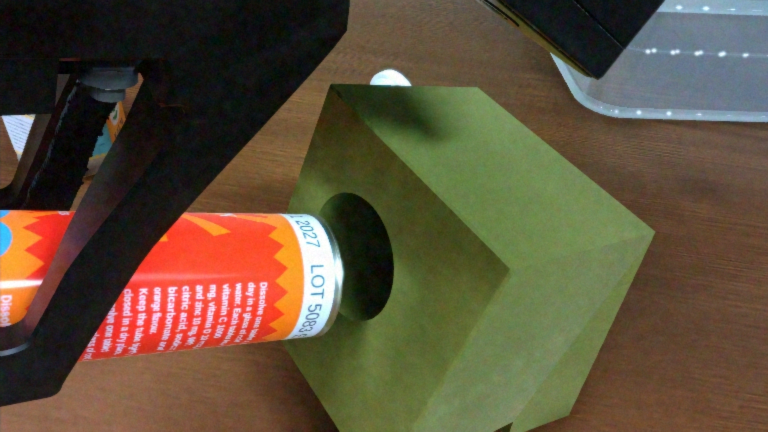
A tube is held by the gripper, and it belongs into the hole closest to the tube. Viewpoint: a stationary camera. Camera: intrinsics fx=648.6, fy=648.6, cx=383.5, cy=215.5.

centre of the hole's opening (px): (350, 257)
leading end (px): (311, 274)
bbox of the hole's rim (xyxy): [312, 192, 393, 321]
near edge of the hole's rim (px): (391, 248)
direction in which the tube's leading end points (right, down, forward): [0.82, 0.01, 0.57]
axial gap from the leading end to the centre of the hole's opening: 0.006 m
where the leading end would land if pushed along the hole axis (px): (331, 270)
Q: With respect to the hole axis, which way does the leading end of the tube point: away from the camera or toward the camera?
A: toward
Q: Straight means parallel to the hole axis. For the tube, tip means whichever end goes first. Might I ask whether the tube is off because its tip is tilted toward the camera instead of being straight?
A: Yes
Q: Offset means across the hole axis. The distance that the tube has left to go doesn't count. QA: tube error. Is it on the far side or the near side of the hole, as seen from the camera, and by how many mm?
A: Far side, 8 mm
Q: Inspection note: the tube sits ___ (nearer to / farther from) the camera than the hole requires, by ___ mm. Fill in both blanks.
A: Farther from, 8 mm
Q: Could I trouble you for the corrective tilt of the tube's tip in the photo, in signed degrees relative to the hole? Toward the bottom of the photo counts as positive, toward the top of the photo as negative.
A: -8°
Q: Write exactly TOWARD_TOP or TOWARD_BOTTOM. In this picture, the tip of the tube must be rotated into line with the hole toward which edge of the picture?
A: TOWARD_TOP
